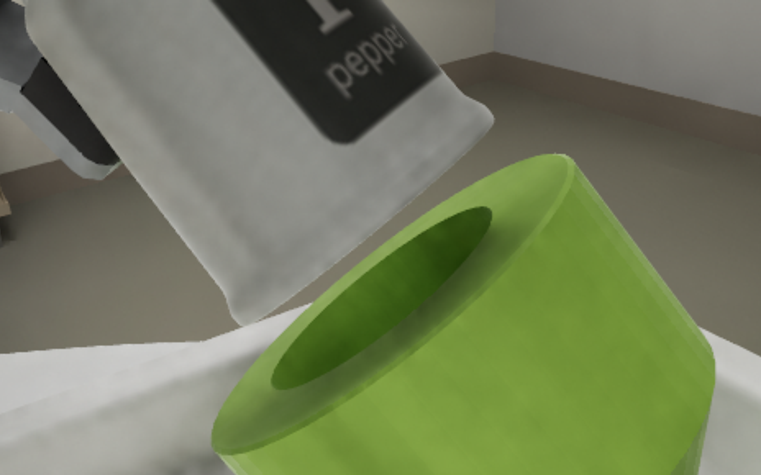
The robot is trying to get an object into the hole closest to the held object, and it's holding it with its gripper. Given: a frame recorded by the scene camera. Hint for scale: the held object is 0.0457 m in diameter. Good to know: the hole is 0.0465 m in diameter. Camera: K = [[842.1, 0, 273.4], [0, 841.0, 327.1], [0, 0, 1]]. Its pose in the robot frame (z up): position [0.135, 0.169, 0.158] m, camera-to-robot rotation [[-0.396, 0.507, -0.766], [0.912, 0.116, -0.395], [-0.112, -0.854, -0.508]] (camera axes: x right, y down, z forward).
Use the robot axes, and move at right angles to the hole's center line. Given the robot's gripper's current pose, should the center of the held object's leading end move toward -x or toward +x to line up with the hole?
-x
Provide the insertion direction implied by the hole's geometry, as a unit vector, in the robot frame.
[0.00, 0.61, -0.79]
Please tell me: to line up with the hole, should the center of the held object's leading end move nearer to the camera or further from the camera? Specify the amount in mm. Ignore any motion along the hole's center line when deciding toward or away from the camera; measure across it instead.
18.9 mm further
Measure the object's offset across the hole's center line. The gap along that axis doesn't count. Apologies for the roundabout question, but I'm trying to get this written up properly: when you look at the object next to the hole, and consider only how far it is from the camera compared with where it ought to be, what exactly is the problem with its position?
It's too close to the camera
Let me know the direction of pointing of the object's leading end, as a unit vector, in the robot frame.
[0.07, 0.64, -0.76]
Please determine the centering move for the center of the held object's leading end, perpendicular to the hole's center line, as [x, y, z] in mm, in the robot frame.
[-13.4, -11.5, -8.8]
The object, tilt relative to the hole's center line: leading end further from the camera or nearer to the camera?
Nearer
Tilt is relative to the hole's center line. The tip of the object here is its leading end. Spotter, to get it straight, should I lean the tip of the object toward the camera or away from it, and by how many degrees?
Away from the camera, 5°
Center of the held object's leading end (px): (365, 226)
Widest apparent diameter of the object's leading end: 328 px
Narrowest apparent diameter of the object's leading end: 18 px
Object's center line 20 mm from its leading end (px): (275, 117)
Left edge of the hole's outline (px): (270, 381)
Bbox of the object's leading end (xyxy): [243, 121, 497, 329]
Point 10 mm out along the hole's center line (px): (339, 251)
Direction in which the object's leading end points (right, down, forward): [0.64, 0.76, 0.08]
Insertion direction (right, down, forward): [0.64, 0.75, 0.16]
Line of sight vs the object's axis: 87 degrees
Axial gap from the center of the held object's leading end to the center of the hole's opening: 13.1 mm
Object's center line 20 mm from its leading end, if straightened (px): (275, 116)
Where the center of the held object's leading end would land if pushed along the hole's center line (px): (421, 295)
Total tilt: 5 degrees
